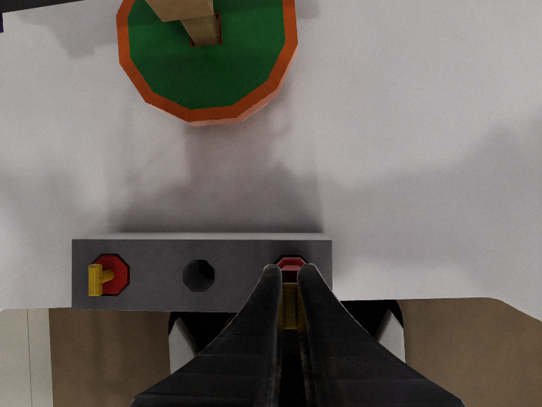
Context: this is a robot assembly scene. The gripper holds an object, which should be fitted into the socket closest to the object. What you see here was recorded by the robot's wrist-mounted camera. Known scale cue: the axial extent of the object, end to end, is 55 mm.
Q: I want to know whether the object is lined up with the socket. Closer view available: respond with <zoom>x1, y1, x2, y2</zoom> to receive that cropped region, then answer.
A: <zoom>230, 210, 350, 330</zoom>
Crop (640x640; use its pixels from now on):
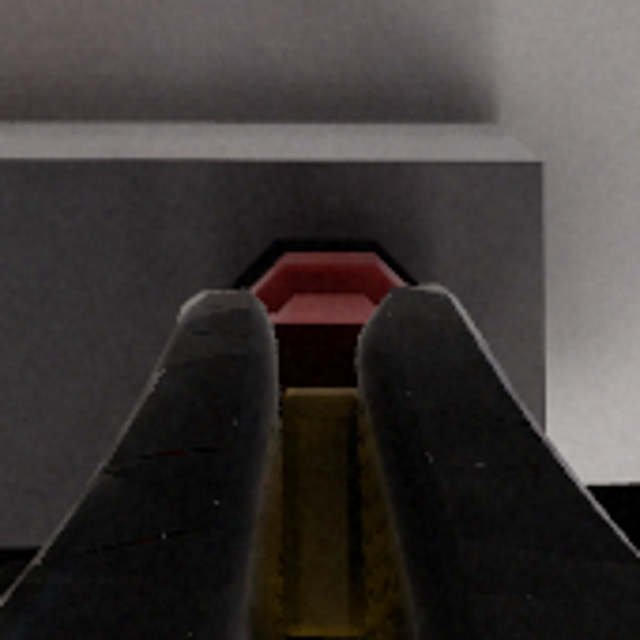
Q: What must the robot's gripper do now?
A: It's lined up and straight, so push it straight in.
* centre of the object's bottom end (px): [331, 357]
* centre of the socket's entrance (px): [325, 356]
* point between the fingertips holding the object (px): [323, 415]
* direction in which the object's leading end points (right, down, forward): [0.07, 0.04, 1.00]
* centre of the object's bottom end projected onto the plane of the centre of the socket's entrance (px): [331, 350]
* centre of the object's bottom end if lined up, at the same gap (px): [325, 363]
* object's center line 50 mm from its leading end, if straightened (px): [330, 523]
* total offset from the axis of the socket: 1 mm
